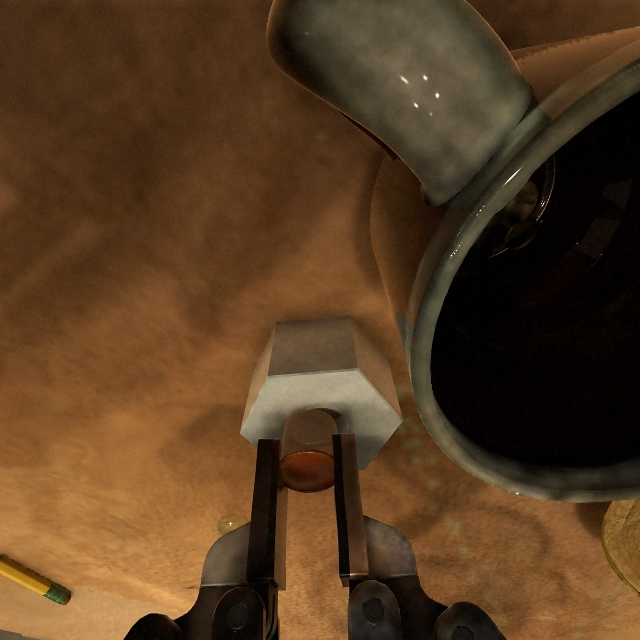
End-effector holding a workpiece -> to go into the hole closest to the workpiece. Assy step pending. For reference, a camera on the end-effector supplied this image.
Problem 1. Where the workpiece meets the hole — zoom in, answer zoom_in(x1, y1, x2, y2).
zoom_in(250, 380, 400, 530)
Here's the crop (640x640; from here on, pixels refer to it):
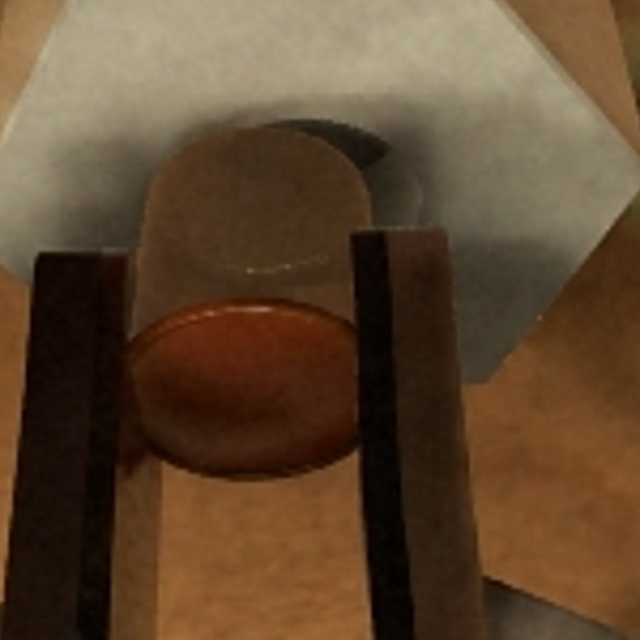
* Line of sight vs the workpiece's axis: 48°
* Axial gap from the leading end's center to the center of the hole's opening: 1.6 mm
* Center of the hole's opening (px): (301, 205)
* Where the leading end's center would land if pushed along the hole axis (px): (258, 184)
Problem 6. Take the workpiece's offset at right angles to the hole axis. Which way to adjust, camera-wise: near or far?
Far.
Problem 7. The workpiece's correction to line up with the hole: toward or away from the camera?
Away
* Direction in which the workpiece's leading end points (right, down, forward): [0.00, -0.54, 0.84]
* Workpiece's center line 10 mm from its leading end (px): (255, 300)
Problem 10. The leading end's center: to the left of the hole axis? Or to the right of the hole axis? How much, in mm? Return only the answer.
Left, 3.6 mm
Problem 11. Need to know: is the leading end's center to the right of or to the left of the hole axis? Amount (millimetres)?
Left, 3.6 mm
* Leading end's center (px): (258, 199)
